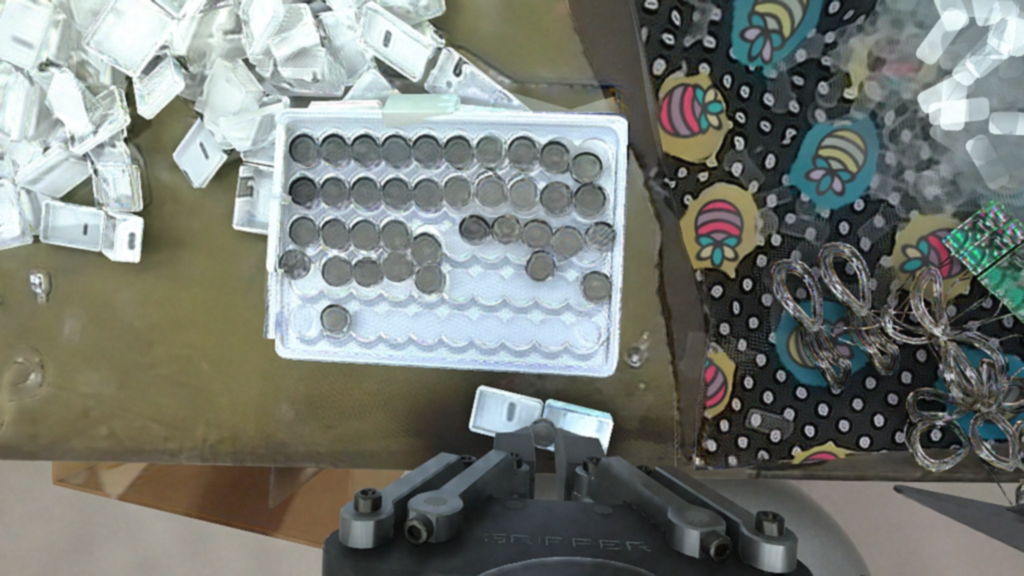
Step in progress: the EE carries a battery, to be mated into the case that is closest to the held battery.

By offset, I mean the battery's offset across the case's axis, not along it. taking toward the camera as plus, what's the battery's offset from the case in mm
+0.9 mm
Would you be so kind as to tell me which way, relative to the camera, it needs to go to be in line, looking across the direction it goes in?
Away from the camera
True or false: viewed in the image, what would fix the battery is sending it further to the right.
True
